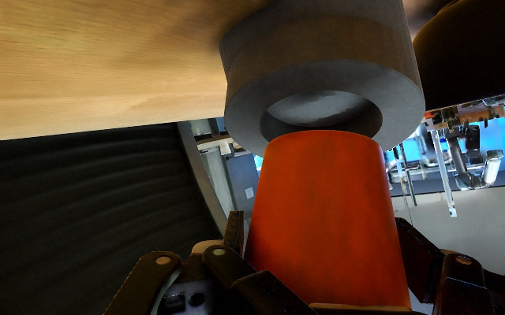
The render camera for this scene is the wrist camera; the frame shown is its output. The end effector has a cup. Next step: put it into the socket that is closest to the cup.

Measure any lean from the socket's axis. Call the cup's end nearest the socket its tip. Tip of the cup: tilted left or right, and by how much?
Right by 2.8°
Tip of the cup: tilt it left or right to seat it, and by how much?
Left by 2.8°
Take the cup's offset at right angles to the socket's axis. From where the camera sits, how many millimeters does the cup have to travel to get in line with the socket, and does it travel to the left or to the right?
1.0 mm, to the left
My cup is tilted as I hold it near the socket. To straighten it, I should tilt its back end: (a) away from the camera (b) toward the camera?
b
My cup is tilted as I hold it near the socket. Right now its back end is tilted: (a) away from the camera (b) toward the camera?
a
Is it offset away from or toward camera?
Toward
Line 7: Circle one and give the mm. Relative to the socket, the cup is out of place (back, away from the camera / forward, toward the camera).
Forward, toward the camera, 7.6 mm
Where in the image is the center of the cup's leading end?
(321, 145)
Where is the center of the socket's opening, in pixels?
(318, 127)
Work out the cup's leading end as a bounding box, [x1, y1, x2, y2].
[268, 127, 378, 159]
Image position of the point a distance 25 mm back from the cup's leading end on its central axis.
(320, 194)
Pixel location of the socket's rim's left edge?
(260, 131)
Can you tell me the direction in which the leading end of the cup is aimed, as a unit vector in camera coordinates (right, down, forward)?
[0.07, -0.97, 0.24]
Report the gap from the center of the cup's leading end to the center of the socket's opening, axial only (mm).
15.4
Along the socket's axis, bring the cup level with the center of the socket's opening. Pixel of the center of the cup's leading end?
(320, 120)
